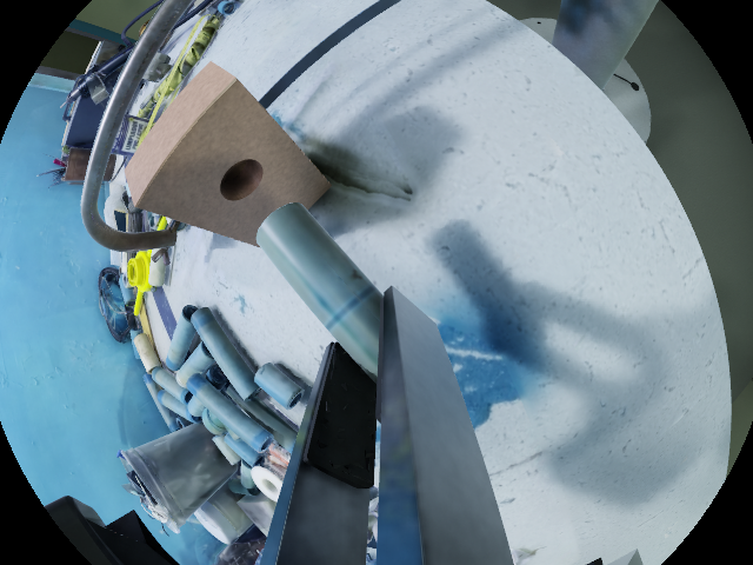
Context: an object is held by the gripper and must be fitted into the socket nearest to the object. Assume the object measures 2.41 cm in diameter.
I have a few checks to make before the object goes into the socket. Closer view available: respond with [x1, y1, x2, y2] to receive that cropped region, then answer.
[110, 40, 440, 370]
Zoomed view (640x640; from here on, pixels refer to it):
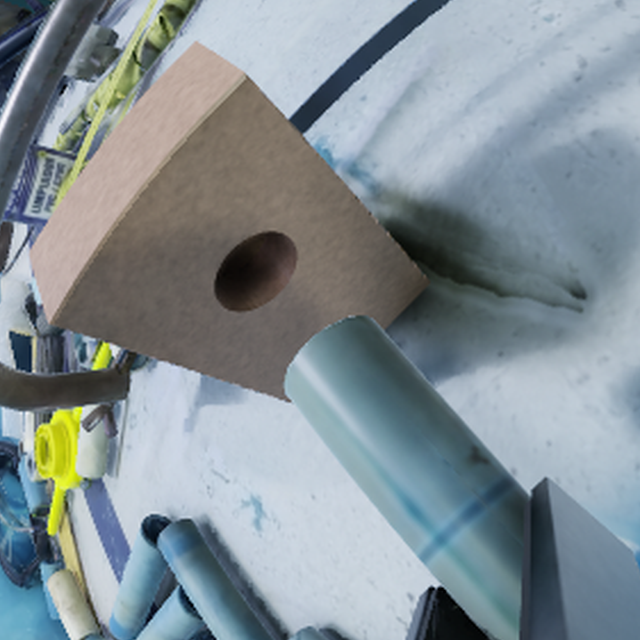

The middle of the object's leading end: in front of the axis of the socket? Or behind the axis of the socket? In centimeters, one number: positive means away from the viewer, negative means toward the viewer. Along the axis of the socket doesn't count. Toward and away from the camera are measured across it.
-0.9

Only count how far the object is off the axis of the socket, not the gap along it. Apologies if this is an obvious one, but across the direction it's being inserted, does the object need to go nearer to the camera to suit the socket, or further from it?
further

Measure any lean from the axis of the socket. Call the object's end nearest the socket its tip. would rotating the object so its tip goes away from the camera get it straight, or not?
yes

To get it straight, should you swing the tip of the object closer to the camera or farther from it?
farther
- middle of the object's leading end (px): [330, 357]
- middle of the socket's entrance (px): [256, 273]
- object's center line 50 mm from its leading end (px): [486, 540]
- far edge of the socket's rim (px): [276, 296]
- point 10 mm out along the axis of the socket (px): [274, 293]
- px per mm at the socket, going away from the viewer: 2.5
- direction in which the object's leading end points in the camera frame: [-0.67, -0.74, 0.08]
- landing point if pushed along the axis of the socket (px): [243, 254]
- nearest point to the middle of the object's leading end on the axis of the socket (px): [342, 374]
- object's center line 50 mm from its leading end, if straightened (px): [489, 534]
